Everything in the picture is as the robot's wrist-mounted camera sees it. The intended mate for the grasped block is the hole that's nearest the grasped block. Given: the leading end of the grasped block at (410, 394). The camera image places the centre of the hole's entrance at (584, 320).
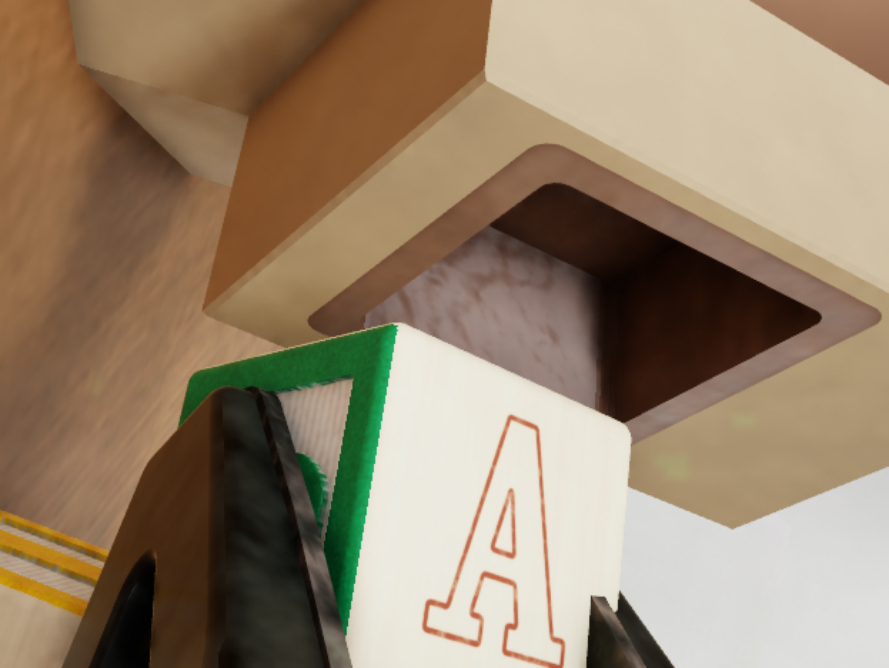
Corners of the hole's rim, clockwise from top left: (353, 323), (553, 177), (830, 317), (608, 431)
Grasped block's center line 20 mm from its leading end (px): (374, 618)
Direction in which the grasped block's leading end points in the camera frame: [0.13, -0.87, 0.47]
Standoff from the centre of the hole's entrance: 0.007 m
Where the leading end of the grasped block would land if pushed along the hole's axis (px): (419, 326)
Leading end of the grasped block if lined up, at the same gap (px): (580, 390)
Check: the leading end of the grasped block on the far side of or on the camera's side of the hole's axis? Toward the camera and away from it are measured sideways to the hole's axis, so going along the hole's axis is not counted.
Far side
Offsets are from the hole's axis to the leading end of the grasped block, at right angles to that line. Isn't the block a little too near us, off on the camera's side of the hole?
No
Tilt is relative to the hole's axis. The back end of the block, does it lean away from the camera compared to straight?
Yes
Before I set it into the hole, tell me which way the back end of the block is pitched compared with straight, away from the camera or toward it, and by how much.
Away from the camera by 10.5°
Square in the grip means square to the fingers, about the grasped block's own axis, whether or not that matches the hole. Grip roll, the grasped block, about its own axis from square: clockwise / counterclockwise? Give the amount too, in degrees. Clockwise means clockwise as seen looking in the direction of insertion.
Clockwise, 9.2°
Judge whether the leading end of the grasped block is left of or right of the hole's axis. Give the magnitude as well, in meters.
Left, 0.016 m
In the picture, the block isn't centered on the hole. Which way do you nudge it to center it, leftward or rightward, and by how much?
Rightward, 16 mm
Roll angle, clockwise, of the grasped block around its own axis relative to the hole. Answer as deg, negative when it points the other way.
10.8
